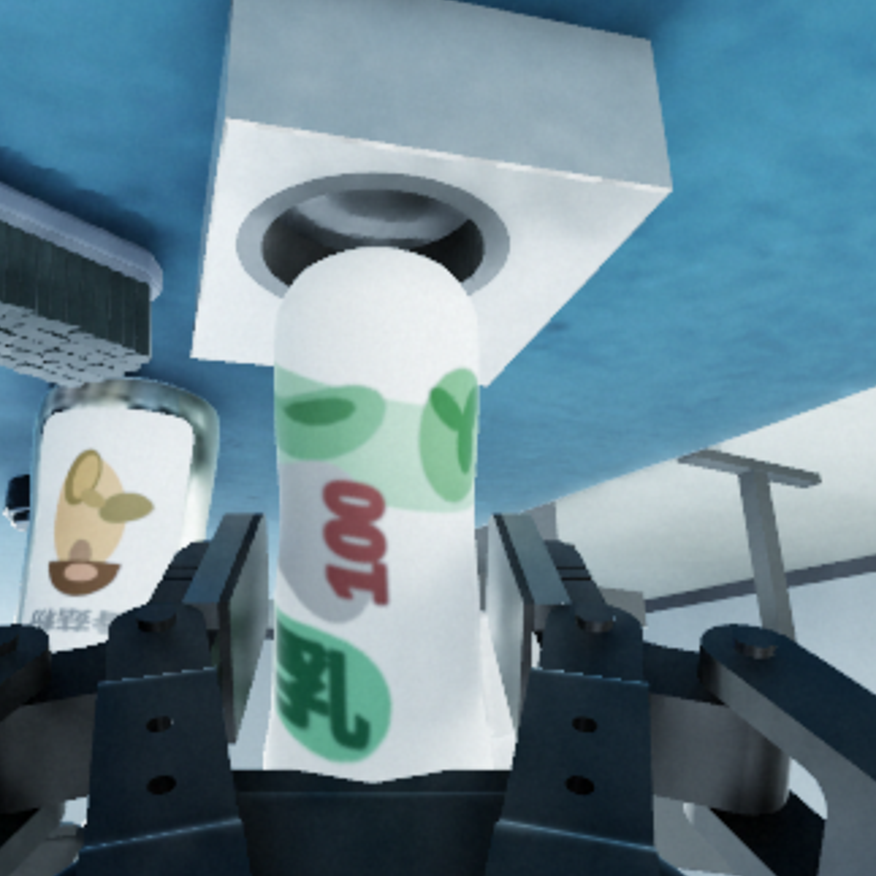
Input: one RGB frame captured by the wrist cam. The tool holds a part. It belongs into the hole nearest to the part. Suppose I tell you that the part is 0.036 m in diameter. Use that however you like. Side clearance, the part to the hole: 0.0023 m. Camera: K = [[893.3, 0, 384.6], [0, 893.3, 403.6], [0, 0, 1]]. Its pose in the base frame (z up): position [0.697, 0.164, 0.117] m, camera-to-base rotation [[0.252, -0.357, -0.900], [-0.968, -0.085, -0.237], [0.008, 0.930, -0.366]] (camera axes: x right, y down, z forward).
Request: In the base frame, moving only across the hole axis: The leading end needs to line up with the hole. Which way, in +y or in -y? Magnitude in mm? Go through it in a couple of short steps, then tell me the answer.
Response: Move right ≈ -0.5 mm, along [0.24, -0.97, 0.00]
Move away from the camera ≈ -0.3 mm, along [-0.97, -0.24, 0.00]
y: -0.5 × -0.97 + -0.3 × -0.24 = 0.6 mm
=> 0.6 mm +y
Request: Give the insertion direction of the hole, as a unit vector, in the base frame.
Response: [0.00, 0.00, -1.00]
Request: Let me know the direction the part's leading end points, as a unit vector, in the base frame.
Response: [0.12, 0.03, -0.99]
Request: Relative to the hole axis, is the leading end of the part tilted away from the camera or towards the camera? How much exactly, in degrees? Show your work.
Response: If it were straight, the part would be seen about 60° from end-on
It's seen about 67° from end-on
Its tail end leans 67 - 60 = 7° away from the camera, so its leading end points towards the camera
=> 7° towards
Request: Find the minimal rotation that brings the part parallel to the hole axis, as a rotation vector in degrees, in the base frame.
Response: [-2, 7, 0]
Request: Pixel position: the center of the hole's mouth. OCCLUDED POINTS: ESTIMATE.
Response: (373, 254)
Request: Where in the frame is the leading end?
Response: (376, 267)
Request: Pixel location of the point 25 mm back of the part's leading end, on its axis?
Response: (376, 400)
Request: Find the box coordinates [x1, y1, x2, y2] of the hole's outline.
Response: [261, 189, 484, 306]
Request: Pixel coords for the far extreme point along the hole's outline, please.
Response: (373, 306)
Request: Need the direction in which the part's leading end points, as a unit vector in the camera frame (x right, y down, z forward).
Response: [-0.01, -0.97, 0.25]
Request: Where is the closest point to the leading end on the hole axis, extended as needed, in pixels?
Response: (373, 266)
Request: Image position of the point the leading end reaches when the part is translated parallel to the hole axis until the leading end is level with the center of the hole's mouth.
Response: (376, 255)
